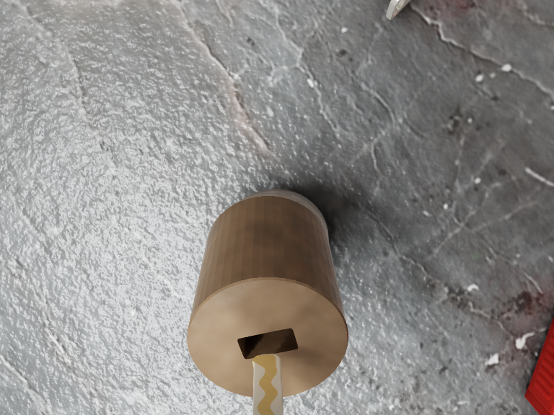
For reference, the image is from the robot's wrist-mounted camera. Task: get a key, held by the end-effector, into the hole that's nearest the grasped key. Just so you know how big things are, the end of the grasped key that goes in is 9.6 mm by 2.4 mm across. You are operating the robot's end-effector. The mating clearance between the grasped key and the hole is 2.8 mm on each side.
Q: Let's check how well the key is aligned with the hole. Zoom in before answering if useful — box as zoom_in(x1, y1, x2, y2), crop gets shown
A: zoom_in(220, 275, 360, 415)
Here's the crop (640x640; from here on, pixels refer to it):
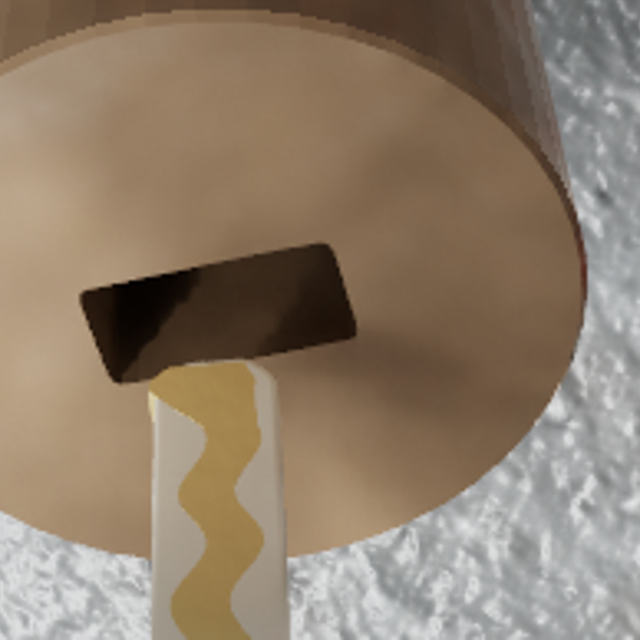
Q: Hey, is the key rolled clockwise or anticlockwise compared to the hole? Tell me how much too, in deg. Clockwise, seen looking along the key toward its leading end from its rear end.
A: 10° clockwise
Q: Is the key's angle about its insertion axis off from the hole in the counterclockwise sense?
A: No.
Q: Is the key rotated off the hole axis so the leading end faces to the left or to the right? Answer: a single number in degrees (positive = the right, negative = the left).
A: -1
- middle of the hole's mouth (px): (219, 314)
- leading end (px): (212, 373)
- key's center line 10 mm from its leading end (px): (214, 515)
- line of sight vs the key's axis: 46°
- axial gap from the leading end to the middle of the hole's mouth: 5 mm
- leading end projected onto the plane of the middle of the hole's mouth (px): (212, 314)
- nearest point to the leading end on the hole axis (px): (219, 373)
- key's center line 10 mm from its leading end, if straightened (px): (212, 516)
